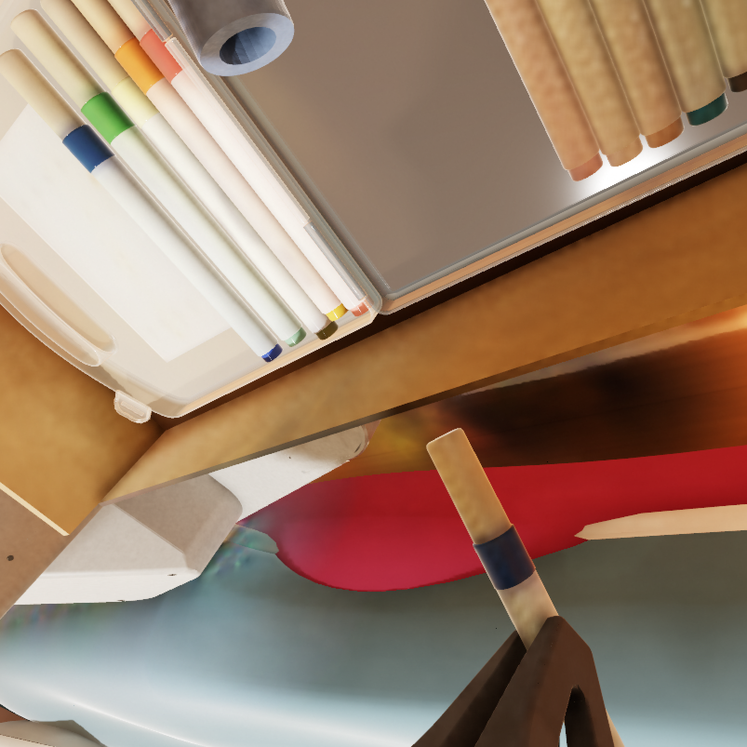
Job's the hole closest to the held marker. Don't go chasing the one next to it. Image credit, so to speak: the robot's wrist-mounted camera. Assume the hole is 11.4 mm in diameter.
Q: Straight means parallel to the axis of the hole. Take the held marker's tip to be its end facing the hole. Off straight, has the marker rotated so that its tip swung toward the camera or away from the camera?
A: Away from the camera

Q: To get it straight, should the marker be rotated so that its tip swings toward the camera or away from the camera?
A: Toward the camera

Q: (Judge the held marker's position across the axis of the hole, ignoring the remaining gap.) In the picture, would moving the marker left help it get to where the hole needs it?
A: Yes

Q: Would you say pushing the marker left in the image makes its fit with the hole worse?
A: No

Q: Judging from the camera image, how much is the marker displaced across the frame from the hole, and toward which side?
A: 1.8 mm toward the right

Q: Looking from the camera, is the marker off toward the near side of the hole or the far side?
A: Far side
